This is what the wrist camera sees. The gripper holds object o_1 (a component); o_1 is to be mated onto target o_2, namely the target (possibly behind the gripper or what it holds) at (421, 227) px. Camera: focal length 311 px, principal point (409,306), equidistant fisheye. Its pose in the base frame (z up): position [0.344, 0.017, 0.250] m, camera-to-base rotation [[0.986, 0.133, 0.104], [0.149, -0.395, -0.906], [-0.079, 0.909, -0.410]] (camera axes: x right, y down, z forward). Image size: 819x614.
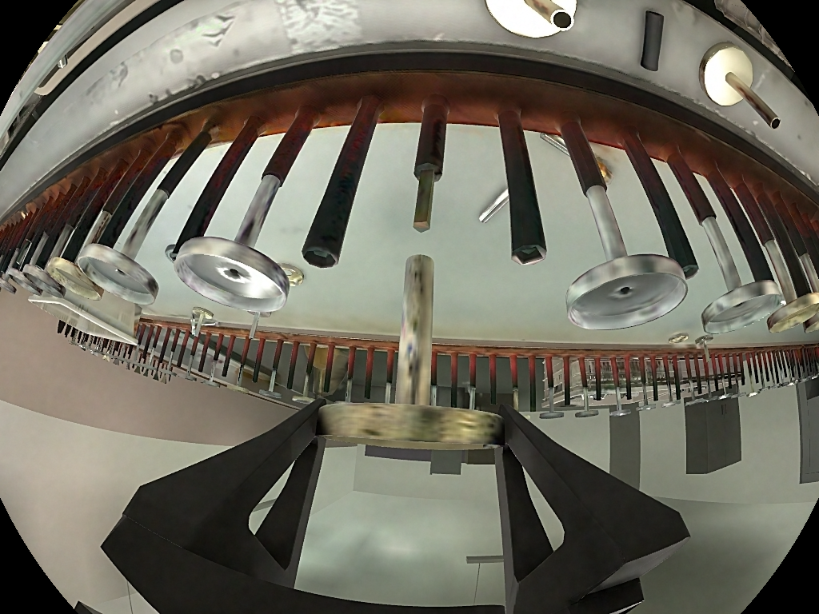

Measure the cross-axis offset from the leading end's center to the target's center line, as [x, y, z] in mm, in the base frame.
[-0.2, -1.9, 0.0]
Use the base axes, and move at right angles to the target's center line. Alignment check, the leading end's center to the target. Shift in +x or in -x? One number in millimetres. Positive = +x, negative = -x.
-0.2
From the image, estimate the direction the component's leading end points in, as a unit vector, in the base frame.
[-0.01, -0.06, -1.00]
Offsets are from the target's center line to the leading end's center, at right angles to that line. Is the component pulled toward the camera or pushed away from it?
pulled
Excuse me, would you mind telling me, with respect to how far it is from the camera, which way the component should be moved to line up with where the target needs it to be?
Farther from the camera
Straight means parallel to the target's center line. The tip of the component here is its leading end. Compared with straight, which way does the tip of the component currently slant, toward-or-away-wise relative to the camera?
Away from the camera
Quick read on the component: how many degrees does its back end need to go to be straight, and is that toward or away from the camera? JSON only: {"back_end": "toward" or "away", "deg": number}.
{"back_end": "away", "deg": 3.5}
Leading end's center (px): (419,263)
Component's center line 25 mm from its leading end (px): (417,314)
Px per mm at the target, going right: 2.1
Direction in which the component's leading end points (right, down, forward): [0.06, -0.88, 0.47]
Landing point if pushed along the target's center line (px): (422,225)
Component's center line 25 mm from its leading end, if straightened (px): (416,315)
